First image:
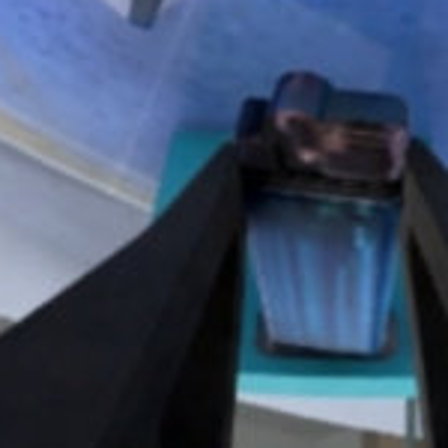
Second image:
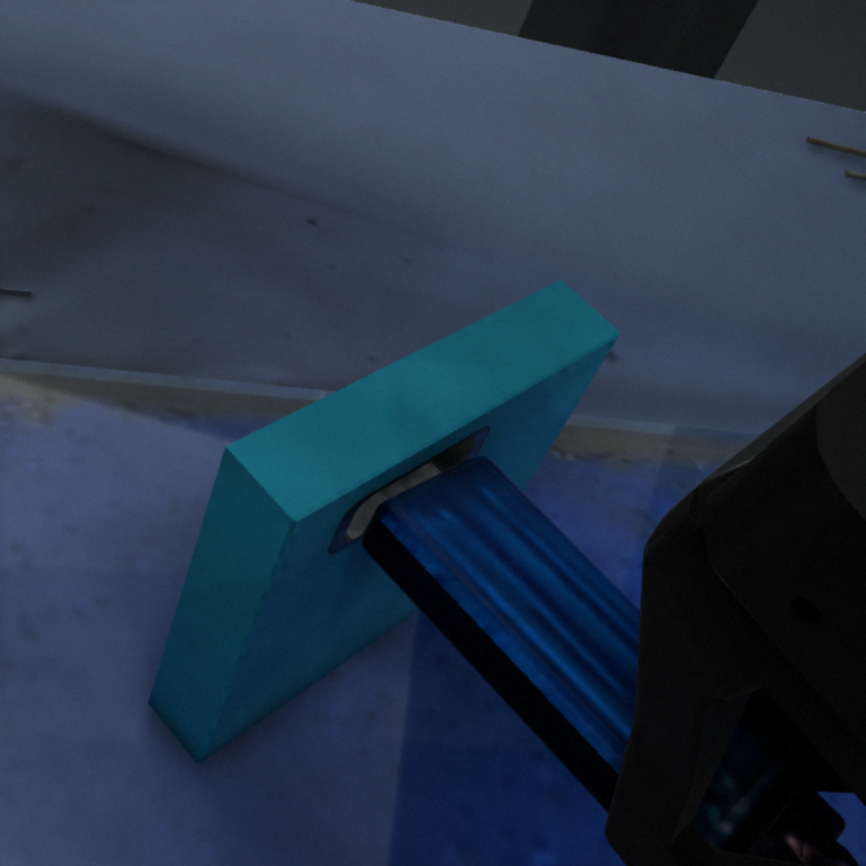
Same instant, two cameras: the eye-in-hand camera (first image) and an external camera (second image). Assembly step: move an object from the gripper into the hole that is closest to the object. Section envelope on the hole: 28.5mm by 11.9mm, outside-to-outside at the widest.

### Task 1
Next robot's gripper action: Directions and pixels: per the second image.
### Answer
Turn the object 7 degrees counterclockwise, as seen from its back end. Then slide it straight in.
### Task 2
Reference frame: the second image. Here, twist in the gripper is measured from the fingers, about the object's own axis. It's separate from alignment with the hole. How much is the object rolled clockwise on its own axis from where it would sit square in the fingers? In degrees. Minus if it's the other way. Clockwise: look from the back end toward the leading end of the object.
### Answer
10
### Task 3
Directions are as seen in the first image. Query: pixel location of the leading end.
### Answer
[326, 332]
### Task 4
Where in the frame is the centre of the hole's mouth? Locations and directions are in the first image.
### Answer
[327, 333]
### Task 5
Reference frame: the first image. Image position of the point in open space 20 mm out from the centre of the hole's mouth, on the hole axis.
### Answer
[325, 298]
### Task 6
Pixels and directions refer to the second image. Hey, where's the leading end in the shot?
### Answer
[418, 492]
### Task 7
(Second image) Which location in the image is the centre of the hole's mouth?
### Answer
[412, 488]
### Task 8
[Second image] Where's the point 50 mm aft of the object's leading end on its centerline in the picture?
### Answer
[643, 725]
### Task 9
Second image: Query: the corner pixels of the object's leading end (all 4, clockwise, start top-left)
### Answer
[374, 499], [482, 445], [457, 485], [351, 541]
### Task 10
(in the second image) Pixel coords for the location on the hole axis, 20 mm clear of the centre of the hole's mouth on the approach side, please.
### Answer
[497, 576]
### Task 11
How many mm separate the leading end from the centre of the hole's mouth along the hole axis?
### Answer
1.3 mm
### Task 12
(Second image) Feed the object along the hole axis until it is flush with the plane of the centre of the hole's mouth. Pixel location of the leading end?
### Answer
[413, 486]
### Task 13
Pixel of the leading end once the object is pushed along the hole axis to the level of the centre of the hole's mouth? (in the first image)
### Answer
[326, 334]
